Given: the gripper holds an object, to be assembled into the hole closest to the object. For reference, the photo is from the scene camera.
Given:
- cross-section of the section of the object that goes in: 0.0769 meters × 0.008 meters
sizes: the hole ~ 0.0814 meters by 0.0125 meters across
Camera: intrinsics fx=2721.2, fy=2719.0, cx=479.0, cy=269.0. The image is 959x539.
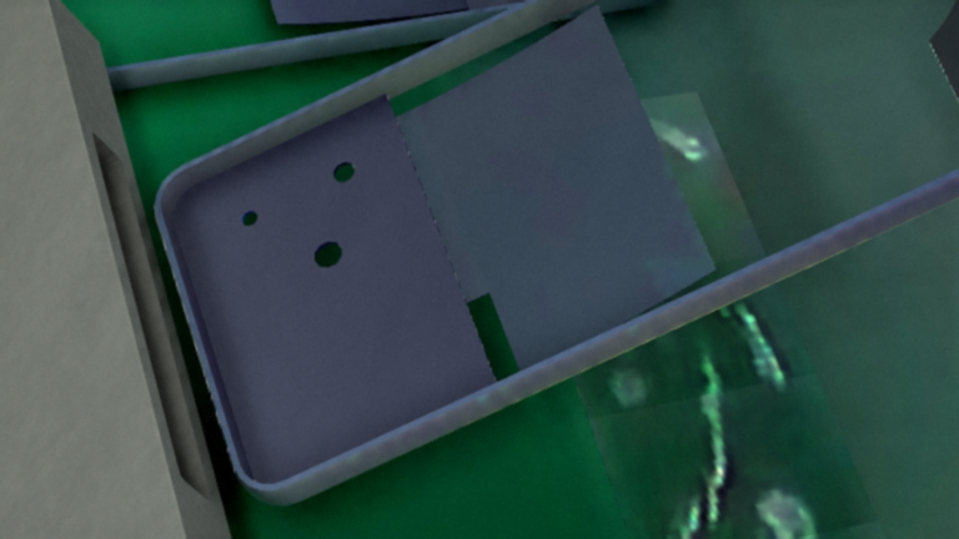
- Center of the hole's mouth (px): [149, 310]
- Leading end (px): [198, 346]
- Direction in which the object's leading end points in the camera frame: [-0.90, 0.43, 0.12]

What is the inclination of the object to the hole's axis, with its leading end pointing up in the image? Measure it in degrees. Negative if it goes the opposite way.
0.4

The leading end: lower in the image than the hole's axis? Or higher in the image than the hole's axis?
Lower

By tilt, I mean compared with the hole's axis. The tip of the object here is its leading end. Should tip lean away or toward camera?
away

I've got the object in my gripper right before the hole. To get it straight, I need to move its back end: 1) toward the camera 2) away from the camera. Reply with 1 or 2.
1
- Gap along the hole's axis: 0.004 m
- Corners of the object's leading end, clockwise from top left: [147, 196], [163, 214], [252, 504], [236, 489]
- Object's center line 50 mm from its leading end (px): [435, 232]
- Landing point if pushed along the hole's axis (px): [178, 356]

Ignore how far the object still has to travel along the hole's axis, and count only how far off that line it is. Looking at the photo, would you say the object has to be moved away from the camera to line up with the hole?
No

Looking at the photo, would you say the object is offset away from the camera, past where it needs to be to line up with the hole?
Yes
